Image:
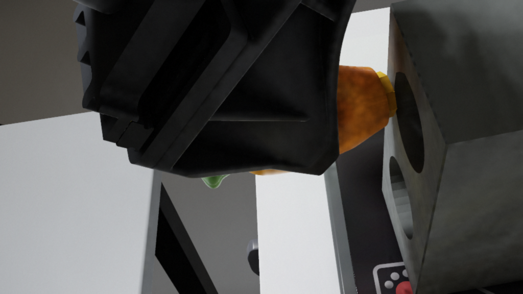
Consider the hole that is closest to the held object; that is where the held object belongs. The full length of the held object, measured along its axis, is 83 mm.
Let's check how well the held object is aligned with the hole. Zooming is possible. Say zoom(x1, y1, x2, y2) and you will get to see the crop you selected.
zoom(240, 0, 500, 260)
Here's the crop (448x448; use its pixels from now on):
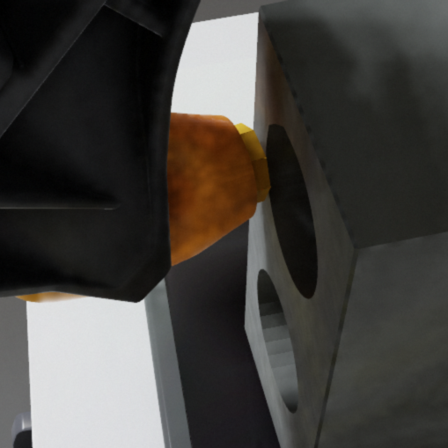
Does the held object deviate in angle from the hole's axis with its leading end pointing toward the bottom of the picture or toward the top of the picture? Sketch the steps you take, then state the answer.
Leading end at (253, 161)
20 mm back along its center line: (171, 184)
If it were straight, that would be at (168, 178)
The difference has a component of 6.6 px toward the bottom of the picture
At about 4.33 px/mm, that's 6.6 / 4.33 = 1.5 mm
Its back end leans asin(1.5 / 20) = 4° that way, so its leading end points toward the top of the picture
Final answer: up
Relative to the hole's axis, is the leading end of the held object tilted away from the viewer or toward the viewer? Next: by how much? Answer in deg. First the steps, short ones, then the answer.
If it were straight, the held object would be seen about 79° from end-on
It's seen about 71° from end-on
Its back end leans 79 - 71 = 8° toward the viewer, so its leading end points away from the viewer
Final answer: away, 8 degrees
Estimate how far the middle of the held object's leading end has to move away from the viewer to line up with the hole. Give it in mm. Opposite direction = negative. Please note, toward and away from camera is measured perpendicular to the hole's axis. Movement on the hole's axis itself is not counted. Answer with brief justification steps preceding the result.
Leading end at (253, 161), hole at (289, 209)
Gap along the axis ≈ 2.7 mm
Pushed straight in, it lands at (265, 159)
Its miss has a component of 14.5 px away from the viewer
Scale that way ≈ 0.94 px/mm
Offset = 14.5 / 0.94 = 15.4 mm
Final answer: -15.4
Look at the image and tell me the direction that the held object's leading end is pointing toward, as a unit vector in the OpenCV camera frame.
[0.96, -0.27, 0.09]
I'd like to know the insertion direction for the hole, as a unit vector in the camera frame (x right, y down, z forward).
[0.98, -0.19, -0.05]
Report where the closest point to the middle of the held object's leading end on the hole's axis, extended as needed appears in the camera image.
(277, 212)
